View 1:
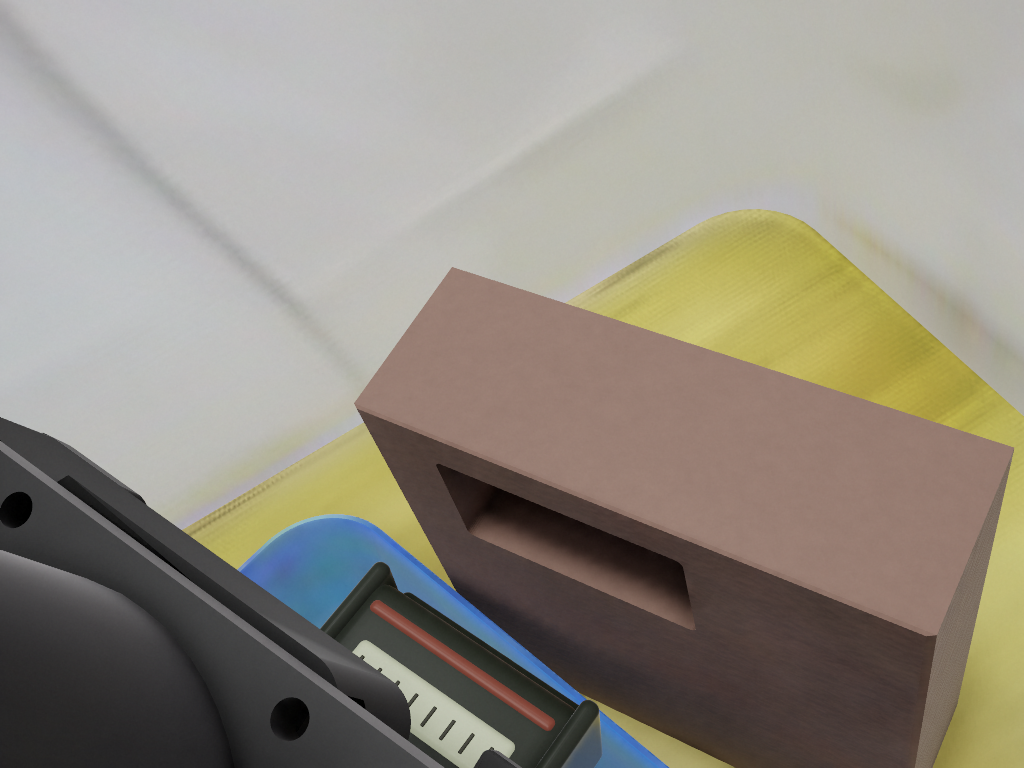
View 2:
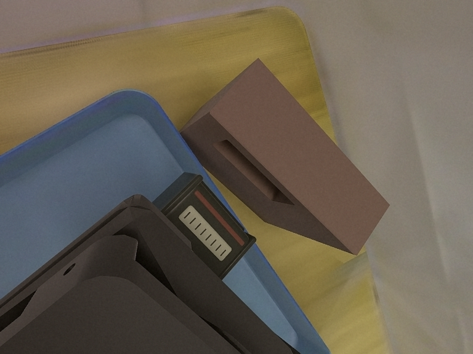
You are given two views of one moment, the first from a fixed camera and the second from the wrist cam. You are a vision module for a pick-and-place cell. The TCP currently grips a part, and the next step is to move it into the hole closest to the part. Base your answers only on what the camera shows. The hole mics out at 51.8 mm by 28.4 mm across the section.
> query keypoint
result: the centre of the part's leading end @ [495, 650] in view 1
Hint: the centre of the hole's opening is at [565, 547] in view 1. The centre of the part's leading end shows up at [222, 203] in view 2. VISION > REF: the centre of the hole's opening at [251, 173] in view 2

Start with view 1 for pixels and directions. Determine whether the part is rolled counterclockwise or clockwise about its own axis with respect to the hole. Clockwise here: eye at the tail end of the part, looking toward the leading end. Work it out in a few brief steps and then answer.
Across its leading end, its midline runs from [394, 582] to [605, 724]
Matched to the hole, that would run from [397, 589] to [604, 718]
So it's rolled about 7° clockwise
=> clockwise
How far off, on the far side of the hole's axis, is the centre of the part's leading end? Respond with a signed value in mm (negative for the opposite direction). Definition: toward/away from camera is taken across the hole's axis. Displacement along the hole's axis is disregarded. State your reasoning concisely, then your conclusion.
View 1: leading end at [495, 650], hole at [565, 547]
View 2: leading end at [222, 203], hole at [251, 173]
Let g be the gap along the axis, d the offset away from view 1's camera, and s the offset to the right in view 1
s ≈ -1.4 mm
In view 1 it looks 22.6 mm out along the axis: 0.94 g + 0.34 d = 22.6
In view 2 it looks -2.3 mm across the axis (right is positive): -0.66 d + 0.75 s = -2.3
Solving: g = 23.4 mm, d = 1.9 mm
=> 1.9
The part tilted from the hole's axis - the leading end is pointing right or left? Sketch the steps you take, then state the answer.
Leading end at [495, 650]
20 mm back along its center line: [427, 739]
If it were straight, that would be at [438, 747]
The difference has a component of 12.8 px left
At about 5.72 px/mm, that's 12.8 / 5.72 = 2.2 mm
Its tail end leans asin(2.2 / 20) = 6° that way, so its leading end points right
=> right
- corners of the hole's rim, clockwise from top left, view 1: [434, 461], [682, 563], [696, 632], [469, 533]
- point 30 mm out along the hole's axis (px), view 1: [485, 683]
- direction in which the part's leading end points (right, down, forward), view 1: [0.59, -0.70, 0.41]
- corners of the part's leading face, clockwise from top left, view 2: [186, 169], [202, 172], [259, 238], [237, 227]
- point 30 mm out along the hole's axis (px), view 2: [218, 215]
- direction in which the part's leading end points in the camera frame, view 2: [0.67, -0.68, 0.29]
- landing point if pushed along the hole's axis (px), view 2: [248, 171]
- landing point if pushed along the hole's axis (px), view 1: [557, 546]
